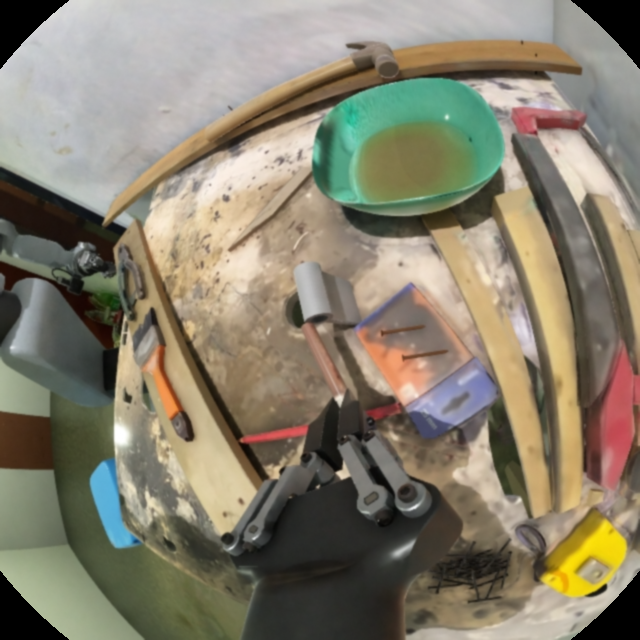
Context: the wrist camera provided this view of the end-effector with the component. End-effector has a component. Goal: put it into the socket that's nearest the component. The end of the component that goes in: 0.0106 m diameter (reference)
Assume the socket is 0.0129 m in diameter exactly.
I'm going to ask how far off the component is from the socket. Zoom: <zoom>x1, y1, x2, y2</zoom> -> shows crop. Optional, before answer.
<zoom>260, 290, 360, 390</zoom>
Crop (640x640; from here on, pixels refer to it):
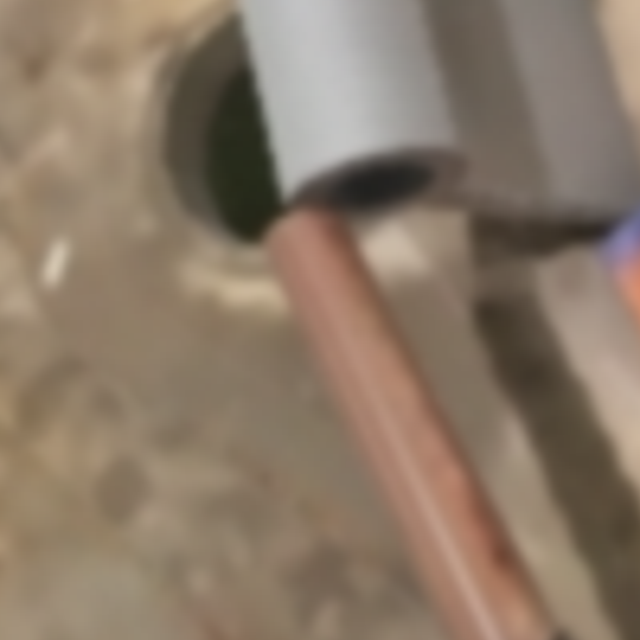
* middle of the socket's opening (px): (379, 186)
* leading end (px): (298, 223)
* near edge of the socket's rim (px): (375, 166)
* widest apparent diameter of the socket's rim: 114 px
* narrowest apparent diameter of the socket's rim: 39 px
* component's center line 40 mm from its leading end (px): (457, 540)
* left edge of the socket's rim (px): (323, 200)
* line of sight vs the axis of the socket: 70°
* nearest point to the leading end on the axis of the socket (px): (383, 203)
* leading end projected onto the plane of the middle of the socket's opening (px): (294, 206)
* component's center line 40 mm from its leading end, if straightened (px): (377, 568)
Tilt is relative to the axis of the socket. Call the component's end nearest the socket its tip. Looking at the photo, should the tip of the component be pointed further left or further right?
It should be pointed further right.
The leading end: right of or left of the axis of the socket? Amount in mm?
left, 9.8 mm
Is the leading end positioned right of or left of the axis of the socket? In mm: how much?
left, 9.8 mm
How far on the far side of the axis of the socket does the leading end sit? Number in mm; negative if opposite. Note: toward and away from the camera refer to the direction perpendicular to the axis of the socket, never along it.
0.0
